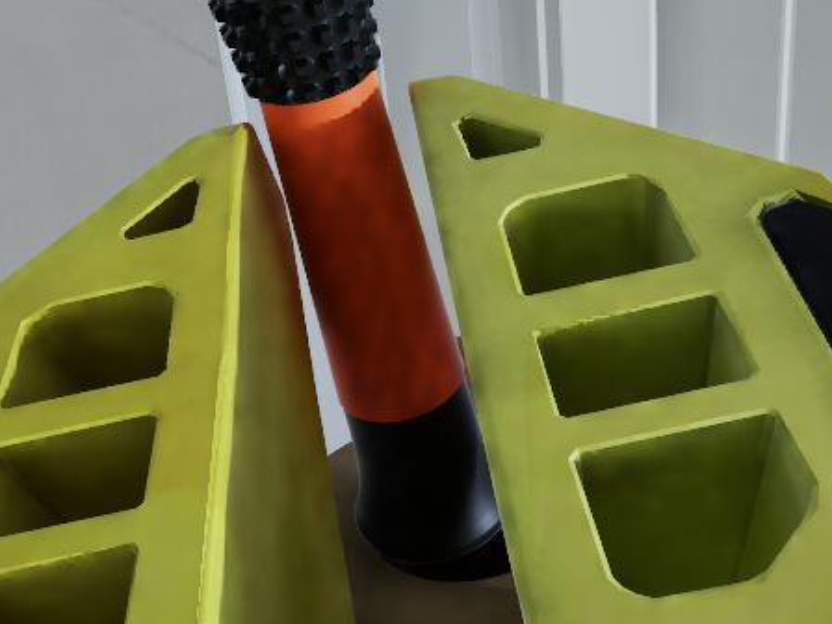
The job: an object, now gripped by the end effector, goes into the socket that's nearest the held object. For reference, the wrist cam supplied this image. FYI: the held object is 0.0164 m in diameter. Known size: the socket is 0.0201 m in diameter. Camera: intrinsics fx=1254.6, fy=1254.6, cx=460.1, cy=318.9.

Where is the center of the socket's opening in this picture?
(466, 516)

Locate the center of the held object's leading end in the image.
(437, 508)

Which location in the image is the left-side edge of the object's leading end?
(358, 525)

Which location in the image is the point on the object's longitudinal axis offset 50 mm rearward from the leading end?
(308, 55)

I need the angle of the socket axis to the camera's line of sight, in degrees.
53.0°

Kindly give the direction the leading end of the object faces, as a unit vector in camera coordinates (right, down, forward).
[0.19, 0.80, 0.57]

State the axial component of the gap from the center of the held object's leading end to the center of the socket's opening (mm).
1.4 mm

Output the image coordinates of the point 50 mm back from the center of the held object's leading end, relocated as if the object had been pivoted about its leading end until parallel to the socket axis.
(373, 22)

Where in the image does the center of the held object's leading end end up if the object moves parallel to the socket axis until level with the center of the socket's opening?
(438, 519)

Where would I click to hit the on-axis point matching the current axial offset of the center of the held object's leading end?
(465, 505)

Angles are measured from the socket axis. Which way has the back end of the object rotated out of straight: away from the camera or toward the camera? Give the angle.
Toward the camera, 6.4°

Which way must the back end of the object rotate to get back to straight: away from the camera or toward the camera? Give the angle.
Away from the camera, 6.4°

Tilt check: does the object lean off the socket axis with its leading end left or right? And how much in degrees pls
Right, 6.2°

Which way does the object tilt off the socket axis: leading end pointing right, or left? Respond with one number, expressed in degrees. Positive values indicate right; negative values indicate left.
6.2
